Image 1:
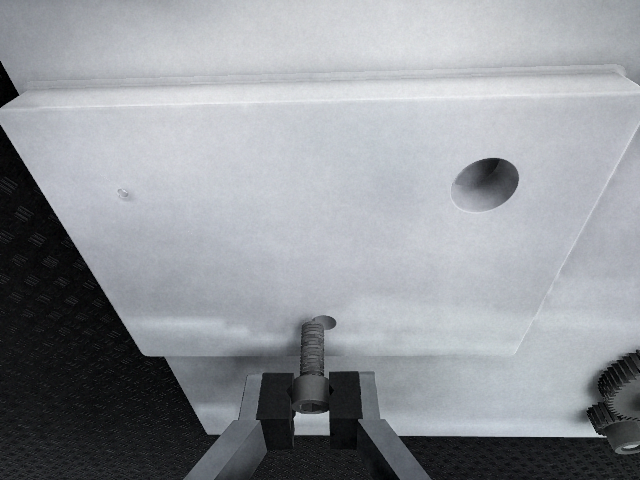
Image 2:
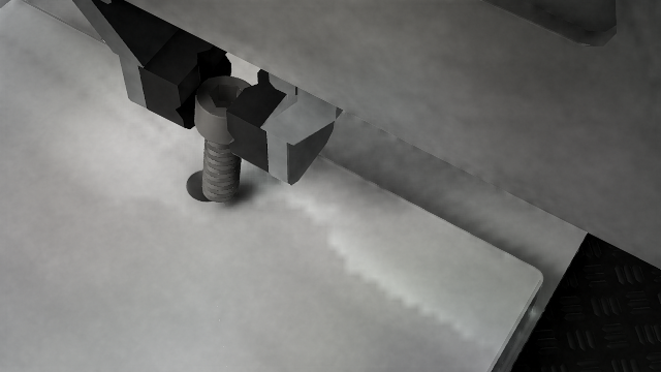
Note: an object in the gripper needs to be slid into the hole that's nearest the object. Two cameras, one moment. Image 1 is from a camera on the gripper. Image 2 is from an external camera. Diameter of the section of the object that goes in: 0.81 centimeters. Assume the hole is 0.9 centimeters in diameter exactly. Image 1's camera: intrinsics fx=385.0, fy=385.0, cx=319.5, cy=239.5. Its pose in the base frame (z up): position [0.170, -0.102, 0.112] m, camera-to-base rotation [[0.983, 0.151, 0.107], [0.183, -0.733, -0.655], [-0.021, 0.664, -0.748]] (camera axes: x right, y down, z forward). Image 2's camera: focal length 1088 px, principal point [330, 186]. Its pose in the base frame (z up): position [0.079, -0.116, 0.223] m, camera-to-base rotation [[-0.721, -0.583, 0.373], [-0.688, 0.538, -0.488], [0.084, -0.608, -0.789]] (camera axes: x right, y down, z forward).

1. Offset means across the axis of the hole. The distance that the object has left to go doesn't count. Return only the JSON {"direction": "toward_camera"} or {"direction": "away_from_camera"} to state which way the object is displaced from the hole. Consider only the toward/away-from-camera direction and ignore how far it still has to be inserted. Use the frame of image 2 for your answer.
{"direction": "toward_camera"}
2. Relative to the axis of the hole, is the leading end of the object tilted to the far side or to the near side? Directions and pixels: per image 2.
Near side
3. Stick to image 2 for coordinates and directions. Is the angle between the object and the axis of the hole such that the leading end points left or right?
Left
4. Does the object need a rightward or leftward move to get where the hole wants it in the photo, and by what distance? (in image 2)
Leftward, 3.0 mm
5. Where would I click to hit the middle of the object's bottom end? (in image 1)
[312, 327]
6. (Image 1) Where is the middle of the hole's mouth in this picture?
[323, 323]
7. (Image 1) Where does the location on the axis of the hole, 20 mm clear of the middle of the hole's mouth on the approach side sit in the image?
[322, 373]
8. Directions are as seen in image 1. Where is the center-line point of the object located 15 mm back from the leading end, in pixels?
[312, 366]
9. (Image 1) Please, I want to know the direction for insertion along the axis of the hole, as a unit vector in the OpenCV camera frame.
[0.02, -0.66, 0.75]
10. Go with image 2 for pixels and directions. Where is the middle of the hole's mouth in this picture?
[207, 185]
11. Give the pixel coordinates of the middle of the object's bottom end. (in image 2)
[220, 189]
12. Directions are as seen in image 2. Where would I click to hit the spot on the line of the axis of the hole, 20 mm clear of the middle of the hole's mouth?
[206, 127]
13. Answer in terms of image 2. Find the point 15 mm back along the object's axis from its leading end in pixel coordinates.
[223, 141]
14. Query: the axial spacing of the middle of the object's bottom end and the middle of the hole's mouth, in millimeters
1.9
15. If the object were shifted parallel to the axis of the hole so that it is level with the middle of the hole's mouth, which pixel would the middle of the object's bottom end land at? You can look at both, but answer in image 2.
[220, 194]
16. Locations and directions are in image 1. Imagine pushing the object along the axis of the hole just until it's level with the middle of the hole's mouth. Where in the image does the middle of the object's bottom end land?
[313, 322]
